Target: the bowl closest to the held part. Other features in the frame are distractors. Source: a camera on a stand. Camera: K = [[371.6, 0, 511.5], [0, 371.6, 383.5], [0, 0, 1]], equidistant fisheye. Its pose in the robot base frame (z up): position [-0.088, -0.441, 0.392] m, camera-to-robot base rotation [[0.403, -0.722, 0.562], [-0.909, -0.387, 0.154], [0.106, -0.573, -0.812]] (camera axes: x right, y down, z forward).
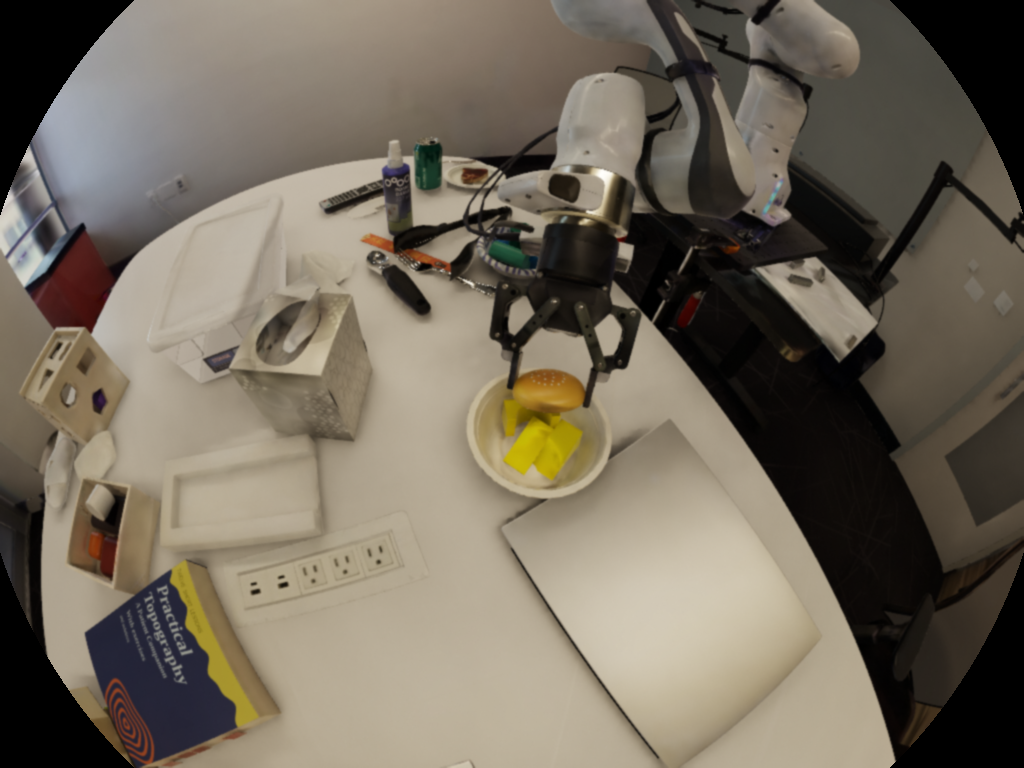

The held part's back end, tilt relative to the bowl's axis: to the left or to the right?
left
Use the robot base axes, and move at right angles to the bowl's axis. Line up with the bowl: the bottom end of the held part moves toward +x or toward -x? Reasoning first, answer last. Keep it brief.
Move to the right ≈ 3.1 mm, along [0.08, -1.00, 0.00]
Move further from the camera ≈ -21.3 mm, along [1.00, 0.08, 0.00]
x: 3.1 × 0.08 + -21.3 × 1.0 = -21.1 mm
So: -x
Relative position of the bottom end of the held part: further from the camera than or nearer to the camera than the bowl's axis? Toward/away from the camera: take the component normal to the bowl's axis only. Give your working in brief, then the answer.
Lower end at (548, 395), bowl at (541, 426)
Gap along the axis ≈ 27.3 mm
Pushed straight in, it lands at (543, 409)
Its miss has a component of 17.2 px further from the camera
Scale that way ≈ 0.81 px/mm
Offset = 17.2 / 0.81 = 21.2 mm
So: further
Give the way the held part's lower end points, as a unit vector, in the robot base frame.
[-0.40, -0.26, -0.88]
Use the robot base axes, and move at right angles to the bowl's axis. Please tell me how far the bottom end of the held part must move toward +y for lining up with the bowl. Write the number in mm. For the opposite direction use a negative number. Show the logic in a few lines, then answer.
Move to the right ≈ 3.1 mm, along [0.08, -1.00, 0.00]
Move further from the camera ≈ -21.3 mm, along [1.00, 0.08, 0.00]
y: 3.1 × -1.0 + -21.3 × 0.08 = -4.8 mm
So: -4.8
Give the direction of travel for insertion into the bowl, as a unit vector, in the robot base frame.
[0.00, 0.00, -1.00]
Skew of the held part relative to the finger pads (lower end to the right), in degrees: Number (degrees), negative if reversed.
7
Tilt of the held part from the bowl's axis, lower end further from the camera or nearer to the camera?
nearer
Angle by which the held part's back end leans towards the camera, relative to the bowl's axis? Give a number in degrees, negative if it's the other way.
-25
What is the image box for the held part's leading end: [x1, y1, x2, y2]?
[512, 379, 584, 414]
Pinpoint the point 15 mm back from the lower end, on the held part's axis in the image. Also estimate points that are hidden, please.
(549, 381)
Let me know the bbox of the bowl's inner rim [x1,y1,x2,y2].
[473, 372, 604, 489]
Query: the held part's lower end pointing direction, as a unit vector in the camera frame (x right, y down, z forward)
[-0.02, 0.89, 0.45]
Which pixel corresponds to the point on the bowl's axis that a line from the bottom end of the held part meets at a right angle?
(545, 413)
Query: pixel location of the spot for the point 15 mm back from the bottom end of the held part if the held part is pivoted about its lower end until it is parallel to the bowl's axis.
(551, 386)
